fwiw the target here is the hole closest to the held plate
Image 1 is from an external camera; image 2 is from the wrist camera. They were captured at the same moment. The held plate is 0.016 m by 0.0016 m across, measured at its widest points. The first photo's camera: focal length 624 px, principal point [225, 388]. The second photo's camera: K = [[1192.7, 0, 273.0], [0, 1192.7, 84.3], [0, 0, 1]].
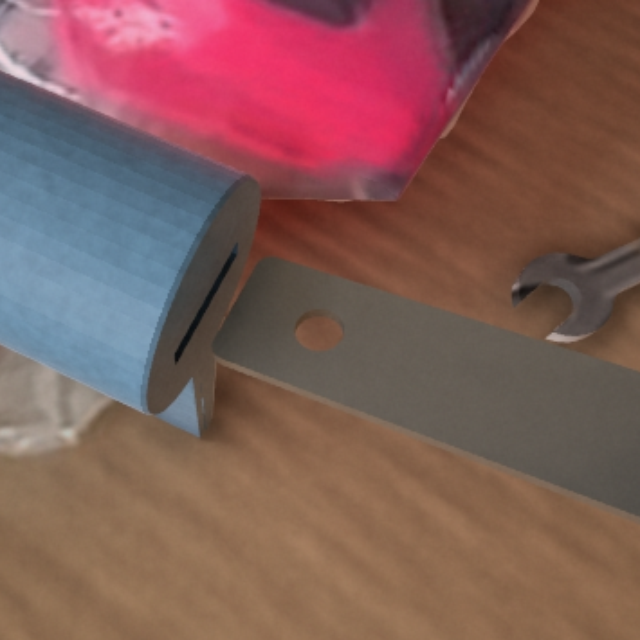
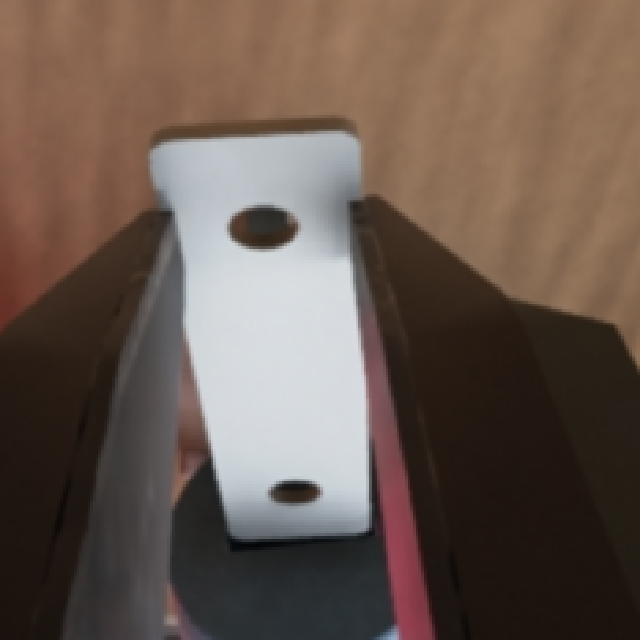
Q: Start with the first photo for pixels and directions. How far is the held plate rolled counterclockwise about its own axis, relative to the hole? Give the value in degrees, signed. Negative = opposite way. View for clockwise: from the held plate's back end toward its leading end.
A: -4
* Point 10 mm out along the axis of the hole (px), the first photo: [278, 333]
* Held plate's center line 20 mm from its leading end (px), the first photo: [393, 358]
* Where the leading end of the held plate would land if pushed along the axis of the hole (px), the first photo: [207, 291]
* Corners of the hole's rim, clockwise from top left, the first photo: [238, 240], [237, 254], [175, 365], [174, 354]
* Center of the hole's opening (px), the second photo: [300, 530]
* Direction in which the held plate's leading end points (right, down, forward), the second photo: [0.07, 0.70, 0.71]
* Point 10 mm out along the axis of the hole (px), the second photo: [295, 477]
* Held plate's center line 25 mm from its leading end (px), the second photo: [286, 420]
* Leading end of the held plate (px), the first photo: [236, 304]
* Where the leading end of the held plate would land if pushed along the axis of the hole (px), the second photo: [302, 550]
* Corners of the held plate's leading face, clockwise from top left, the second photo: [231, 526], [368, 520], [369, 533], [231, 540]
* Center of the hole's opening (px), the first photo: [207, 302]
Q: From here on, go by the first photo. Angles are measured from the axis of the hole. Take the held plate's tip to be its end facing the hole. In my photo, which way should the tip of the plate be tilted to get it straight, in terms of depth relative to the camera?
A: Toward the camera
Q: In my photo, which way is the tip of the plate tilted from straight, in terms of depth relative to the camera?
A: Away from the camera
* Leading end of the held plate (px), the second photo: [300, 530]
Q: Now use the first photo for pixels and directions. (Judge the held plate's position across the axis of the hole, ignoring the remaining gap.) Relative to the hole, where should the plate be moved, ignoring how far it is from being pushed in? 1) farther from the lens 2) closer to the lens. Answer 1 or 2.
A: 1
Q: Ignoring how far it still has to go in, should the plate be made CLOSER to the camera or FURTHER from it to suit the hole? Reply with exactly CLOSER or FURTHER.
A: FURTHER
